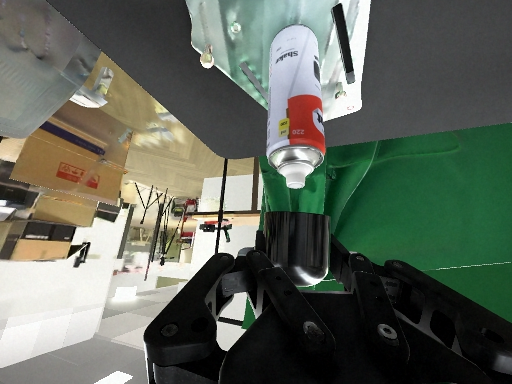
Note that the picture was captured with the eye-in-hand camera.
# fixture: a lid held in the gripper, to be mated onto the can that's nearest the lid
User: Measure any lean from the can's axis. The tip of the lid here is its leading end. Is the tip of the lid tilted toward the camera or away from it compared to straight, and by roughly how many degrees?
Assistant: Toward the camera, 6°
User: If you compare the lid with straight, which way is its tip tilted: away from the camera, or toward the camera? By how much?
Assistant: Toward the camera, 6 degrees
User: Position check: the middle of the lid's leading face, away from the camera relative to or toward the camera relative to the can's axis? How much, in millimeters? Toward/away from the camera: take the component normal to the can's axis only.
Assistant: Hard to tell from this view: probably between 4.0 mm toward and 7.0 mm away. A closer look or another angle would help.
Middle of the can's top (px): (295, 186)
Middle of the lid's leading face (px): (296, 215)
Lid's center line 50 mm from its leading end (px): (294, 279)
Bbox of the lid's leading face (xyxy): [264, 211, 330, 218]
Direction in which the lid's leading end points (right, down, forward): [0.08, -0.98, 0.19]
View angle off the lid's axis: 85°
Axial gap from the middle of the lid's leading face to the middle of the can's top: 25.7 mm
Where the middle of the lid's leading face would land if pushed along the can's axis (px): (296, 186)
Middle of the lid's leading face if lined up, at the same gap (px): (296, 215)
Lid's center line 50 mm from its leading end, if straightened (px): (297, 280)
